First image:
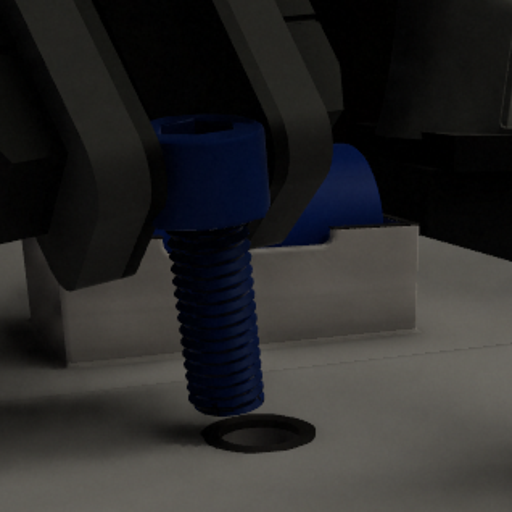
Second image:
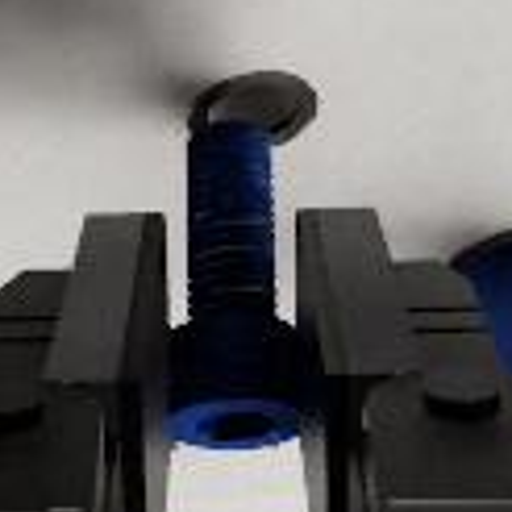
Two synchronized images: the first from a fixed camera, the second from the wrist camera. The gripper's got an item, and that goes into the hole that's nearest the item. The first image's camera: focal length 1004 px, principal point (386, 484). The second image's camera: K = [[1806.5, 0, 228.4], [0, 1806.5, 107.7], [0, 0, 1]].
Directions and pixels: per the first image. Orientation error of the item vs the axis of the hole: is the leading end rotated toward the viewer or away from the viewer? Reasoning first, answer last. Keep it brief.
If it were straight, the item would be seen about 73° from end-on
It's seen about 64° from end-on
Its back end leans 73 - 64 = 9° toward the viewer, so its leading end points away from the viewer
=> away
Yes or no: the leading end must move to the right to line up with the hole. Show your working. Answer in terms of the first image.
Leading end at (227, 400), hole at (259, 432)
Gap along the axis ≈ 3.8 mm
Pushed straight in, it lands at (228, 433)
Its miss has a component of 30.9 px to the left
Scale that way ≈ 9.18 px/mm
Offset = 30.9 / 9.18 = 3.4 mm
=> yes
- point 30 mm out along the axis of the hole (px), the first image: (250, 144)
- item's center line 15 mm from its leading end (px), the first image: (211, 265)
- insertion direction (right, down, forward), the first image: [-0.02, 0.93, 0.37]
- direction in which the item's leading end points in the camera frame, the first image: [0.02, 0.86, 0.52]
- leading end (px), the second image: (228, 139)
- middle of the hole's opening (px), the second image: (253, 113)
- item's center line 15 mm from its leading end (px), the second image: (232, 284)
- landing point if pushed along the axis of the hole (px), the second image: (222, 107)
